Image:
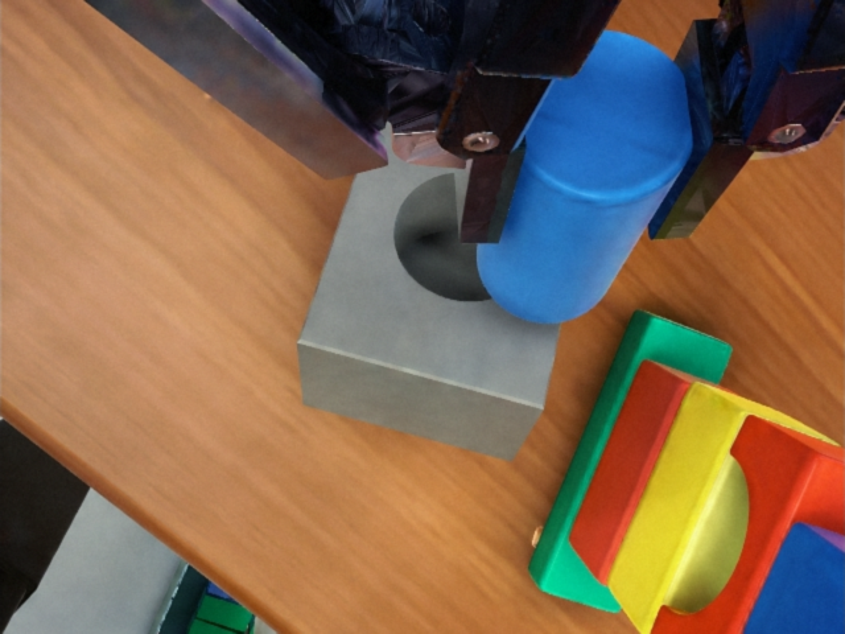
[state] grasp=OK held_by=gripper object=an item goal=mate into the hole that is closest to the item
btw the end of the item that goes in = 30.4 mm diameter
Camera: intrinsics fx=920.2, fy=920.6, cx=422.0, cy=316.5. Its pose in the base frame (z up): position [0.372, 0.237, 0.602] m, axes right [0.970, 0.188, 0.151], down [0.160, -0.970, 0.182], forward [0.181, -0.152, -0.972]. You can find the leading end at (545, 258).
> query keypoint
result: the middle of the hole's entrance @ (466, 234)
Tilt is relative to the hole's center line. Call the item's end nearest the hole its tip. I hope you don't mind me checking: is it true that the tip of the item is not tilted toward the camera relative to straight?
Yes
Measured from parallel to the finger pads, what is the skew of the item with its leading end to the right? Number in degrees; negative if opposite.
0.0
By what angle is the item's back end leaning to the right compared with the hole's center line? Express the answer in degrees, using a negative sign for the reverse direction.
-1.0
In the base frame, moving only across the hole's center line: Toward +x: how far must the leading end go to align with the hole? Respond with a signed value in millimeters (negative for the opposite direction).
-16.6
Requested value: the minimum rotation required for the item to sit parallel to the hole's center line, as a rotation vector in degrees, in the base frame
[-7, 2, -3]
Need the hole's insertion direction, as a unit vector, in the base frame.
[0.15, -0.56, -0.81]
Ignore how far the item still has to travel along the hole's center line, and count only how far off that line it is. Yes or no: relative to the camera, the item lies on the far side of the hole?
No
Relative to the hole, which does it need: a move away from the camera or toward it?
away
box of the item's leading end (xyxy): [476, 194, 614, 324]
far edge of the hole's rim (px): (487, 176)
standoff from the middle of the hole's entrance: 3.6 mm
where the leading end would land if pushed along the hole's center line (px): (541, 265)
